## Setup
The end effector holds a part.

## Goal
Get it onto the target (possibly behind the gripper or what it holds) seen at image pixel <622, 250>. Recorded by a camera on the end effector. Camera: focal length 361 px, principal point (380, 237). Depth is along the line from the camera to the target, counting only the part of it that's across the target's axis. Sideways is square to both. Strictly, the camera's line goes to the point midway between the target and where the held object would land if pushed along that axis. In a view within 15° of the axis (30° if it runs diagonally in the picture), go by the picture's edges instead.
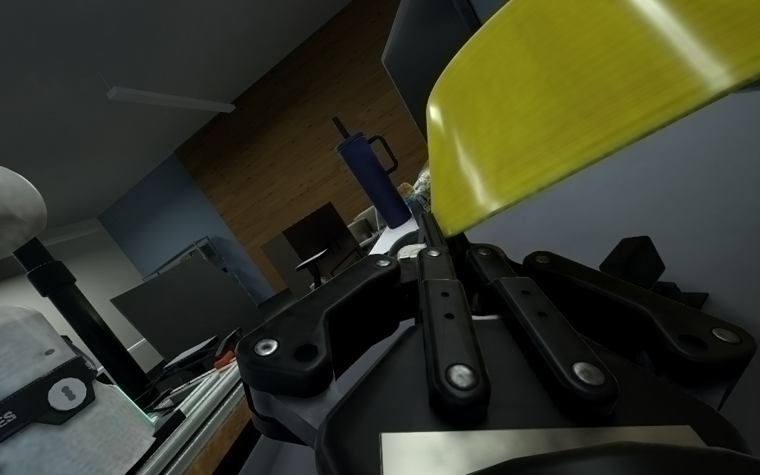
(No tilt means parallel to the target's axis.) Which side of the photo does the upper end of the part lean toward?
The left.
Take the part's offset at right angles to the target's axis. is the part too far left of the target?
no
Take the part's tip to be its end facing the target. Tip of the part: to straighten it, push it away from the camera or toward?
Away
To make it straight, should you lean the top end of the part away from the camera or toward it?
toward
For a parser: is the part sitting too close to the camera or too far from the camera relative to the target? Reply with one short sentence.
It is too close to the camera.
